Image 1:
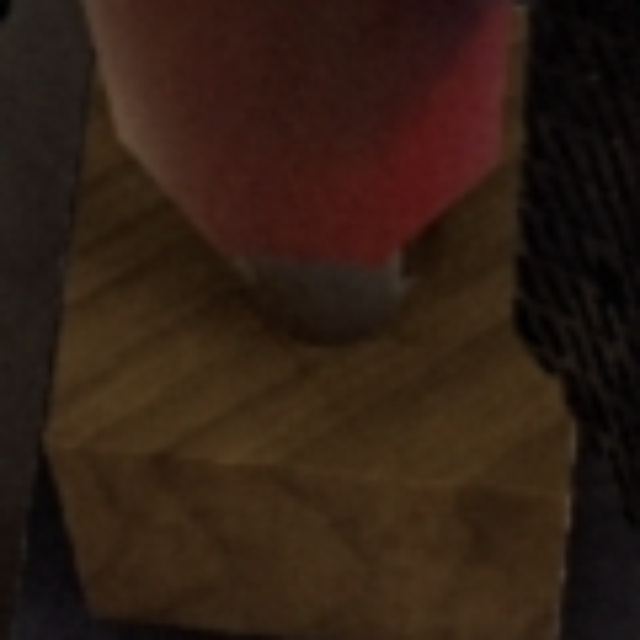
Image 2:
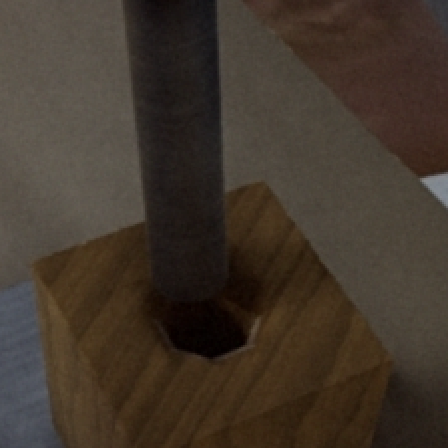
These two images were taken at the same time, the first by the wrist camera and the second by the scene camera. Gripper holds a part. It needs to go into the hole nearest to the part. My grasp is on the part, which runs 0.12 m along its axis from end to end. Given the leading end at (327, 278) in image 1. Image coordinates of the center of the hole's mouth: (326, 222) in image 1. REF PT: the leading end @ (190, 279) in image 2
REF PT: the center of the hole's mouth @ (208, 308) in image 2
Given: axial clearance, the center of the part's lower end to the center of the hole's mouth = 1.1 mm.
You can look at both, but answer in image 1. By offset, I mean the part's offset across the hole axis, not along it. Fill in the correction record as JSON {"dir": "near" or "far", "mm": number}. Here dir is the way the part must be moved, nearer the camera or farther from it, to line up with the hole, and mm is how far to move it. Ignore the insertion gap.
{"dir": "far", "mm": 3.8}
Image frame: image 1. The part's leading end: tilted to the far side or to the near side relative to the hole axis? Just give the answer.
far side
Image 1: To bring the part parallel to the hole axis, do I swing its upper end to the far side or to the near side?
far side
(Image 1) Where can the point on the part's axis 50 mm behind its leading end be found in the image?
(307, 16)
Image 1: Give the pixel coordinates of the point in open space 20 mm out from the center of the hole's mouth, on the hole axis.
(317, 82)
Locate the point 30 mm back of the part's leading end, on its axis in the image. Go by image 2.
(172, 43)
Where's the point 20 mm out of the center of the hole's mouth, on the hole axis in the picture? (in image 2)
(215, 179)
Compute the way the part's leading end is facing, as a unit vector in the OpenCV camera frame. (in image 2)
[0.04, 0.64, 0.77]
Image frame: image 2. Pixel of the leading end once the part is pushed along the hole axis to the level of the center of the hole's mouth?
(189, 285)
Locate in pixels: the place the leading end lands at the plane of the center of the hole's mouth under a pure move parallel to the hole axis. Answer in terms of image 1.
(327, 284)
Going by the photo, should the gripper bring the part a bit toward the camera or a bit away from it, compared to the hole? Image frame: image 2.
A bit toward the camera, 3.2 mm.
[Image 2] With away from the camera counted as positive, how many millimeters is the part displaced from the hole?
3.2 mm
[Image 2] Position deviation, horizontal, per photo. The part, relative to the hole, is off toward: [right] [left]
Left
